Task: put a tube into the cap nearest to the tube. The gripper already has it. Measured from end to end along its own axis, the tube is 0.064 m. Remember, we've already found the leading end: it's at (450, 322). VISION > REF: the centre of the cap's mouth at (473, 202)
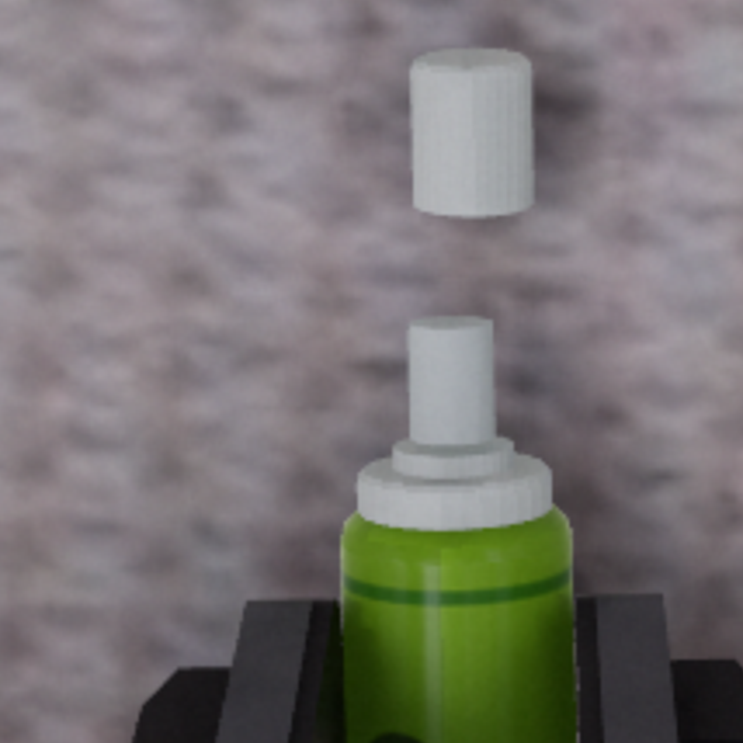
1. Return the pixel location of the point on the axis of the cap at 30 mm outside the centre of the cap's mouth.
(478, 573)
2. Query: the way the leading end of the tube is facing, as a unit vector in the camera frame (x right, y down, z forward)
[-0.03, -1.00, -0.07]
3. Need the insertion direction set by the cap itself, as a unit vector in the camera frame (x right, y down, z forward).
[-0.02, -0.98, -0.19]
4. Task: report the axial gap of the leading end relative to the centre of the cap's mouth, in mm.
8.1
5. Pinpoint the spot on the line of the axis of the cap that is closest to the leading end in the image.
(474, 305)
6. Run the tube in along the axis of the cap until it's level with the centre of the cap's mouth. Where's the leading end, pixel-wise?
(448, 217)
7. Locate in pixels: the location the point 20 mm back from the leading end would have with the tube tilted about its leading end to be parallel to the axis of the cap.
(454, 573)
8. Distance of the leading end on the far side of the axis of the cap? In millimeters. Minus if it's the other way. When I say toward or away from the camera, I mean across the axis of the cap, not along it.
-4.8
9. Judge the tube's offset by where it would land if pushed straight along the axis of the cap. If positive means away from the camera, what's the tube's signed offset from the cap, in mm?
-4.8 mm
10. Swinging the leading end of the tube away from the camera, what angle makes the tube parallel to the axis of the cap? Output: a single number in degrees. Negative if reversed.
-7
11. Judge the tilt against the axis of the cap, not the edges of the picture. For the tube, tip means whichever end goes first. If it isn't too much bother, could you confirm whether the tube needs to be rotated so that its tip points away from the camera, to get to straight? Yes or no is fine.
No
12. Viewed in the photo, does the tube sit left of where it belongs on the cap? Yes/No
Yes
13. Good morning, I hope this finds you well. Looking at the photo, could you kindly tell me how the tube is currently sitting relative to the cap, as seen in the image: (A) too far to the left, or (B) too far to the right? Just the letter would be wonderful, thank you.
A
